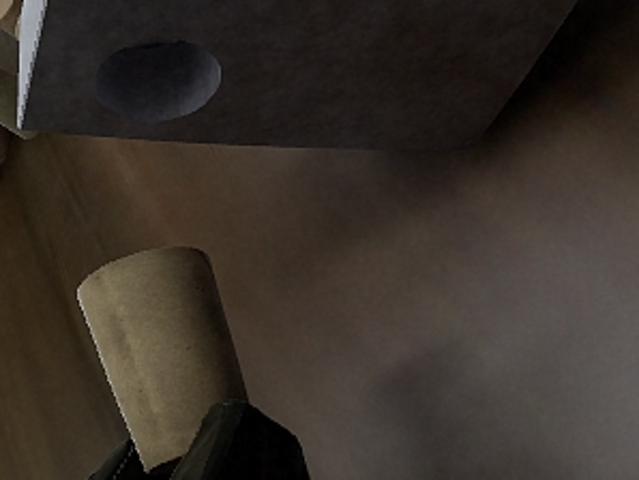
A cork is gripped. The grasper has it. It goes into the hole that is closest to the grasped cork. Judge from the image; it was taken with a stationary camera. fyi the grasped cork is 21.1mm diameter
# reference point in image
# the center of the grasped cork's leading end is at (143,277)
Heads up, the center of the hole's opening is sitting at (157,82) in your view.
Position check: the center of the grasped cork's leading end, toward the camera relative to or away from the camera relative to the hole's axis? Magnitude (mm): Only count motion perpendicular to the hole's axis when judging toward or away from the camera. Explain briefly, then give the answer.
Leading end at (143,277), hole at (157,82)
Gap along the axis ≈ 33.7 mm
Pushed straight in, it lands at (127,111)
Its miss has a component of 25.6 px away from the camera
Scale that way ≈ 3.56 px/mm
Offset = 25.6 / 3.56 = 7.2 mm
So: 7.2 mm away
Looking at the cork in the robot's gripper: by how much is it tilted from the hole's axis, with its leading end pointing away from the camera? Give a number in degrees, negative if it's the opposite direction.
-5
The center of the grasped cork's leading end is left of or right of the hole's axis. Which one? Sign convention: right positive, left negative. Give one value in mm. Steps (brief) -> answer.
Leading end at (143,277), hole at (157,82)
Gap along the axis ≈ 33.7 mm
Pushed straight in, it lands at (127,111)
Its miss has a component of 33.0 px left
Scale that way ≈ 5.69 px/mm
Offset = 33.0 / 5.69 = 5.8 mm
So: -5.8
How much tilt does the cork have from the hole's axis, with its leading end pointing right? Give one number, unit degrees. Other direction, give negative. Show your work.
Leading end at (143,277)
20 mm back along its center line: (182,394)
If it were straight, that would be at (155,396)
The difference has a component of 26.1 px right
At about 7.05 px/mm, that's 26.1 / 7.05 = 3.7 mm
Its back end leans asin(3.7 / 20) = 11° that way, so its leading end points left
So: -11
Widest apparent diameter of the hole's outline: 128 px
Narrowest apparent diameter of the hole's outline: 81 px
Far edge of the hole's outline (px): (160,121)
